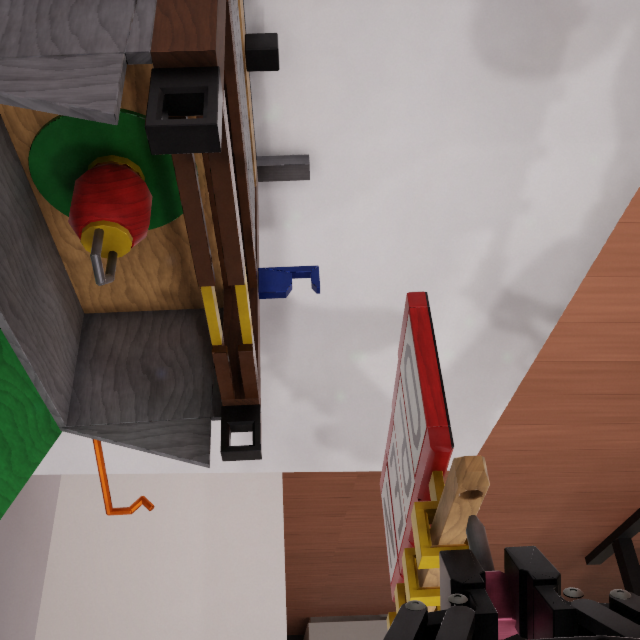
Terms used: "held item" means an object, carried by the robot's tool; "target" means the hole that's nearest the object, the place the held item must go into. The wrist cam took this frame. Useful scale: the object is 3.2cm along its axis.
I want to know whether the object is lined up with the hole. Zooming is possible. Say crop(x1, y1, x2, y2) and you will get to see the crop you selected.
crop(360, 440, 560, 640)
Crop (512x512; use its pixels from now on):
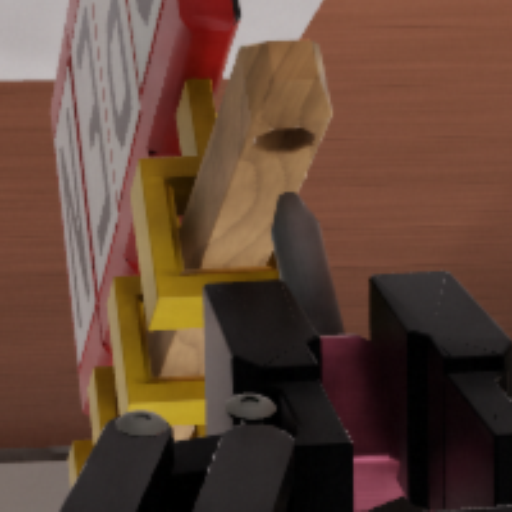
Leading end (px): [287, 195]
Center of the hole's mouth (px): [283, 140]
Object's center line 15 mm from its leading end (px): [316, 324]
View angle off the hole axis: 68°
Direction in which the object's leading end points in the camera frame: [-0.06, -0.71, 0.70]
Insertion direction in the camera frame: [-0.06, -0.81, 0.59]
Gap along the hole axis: 6.6 mm
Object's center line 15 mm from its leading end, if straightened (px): [312, 333]
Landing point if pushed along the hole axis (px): [276, 137]
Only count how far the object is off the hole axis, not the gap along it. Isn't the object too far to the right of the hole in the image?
No
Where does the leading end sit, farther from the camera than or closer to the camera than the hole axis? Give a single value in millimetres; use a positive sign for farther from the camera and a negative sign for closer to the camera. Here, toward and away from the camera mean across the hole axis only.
-1.1
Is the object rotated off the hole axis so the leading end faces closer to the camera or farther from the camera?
Farther
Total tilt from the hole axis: 9°
